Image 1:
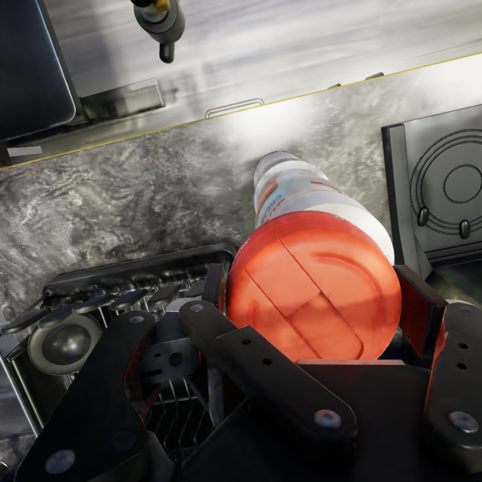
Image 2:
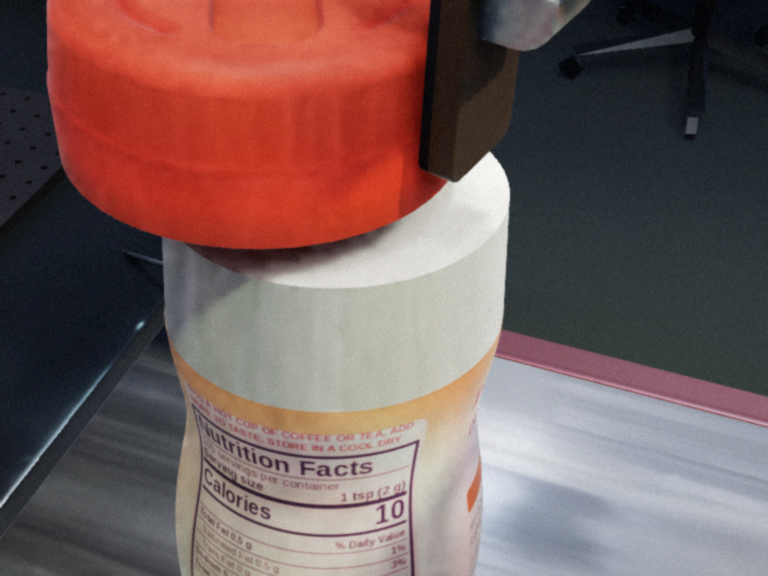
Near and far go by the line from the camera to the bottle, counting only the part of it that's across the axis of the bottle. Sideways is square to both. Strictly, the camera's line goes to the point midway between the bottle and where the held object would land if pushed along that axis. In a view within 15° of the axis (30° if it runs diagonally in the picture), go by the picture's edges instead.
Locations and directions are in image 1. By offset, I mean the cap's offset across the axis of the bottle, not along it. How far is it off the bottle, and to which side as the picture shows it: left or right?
14.3 mm to the left
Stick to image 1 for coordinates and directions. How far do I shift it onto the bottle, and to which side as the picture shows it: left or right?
14.3 mm to the right
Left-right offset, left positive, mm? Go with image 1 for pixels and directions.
14.3 mm
